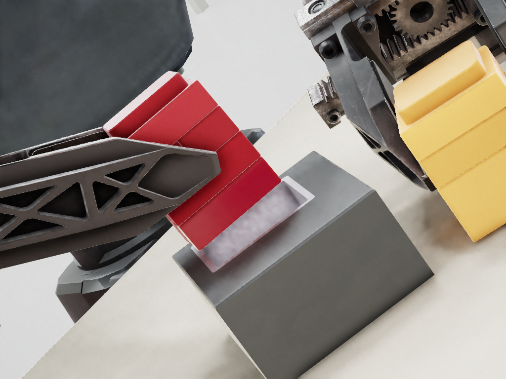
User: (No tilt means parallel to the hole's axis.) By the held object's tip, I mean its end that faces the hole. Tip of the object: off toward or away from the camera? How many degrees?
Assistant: Toward, 6.1°
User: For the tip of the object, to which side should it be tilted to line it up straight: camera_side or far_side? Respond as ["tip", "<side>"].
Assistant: ["tip", "far_side"]
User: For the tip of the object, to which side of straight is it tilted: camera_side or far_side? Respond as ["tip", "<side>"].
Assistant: ["tip", "camera_side"]
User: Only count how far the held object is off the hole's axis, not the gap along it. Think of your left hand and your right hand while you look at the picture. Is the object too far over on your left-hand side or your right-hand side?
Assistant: It's too far over on the left-hand side.
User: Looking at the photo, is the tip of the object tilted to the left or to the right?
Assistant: To the right.
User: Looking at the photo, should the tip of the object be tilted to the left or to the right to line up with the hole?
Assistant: To the left.
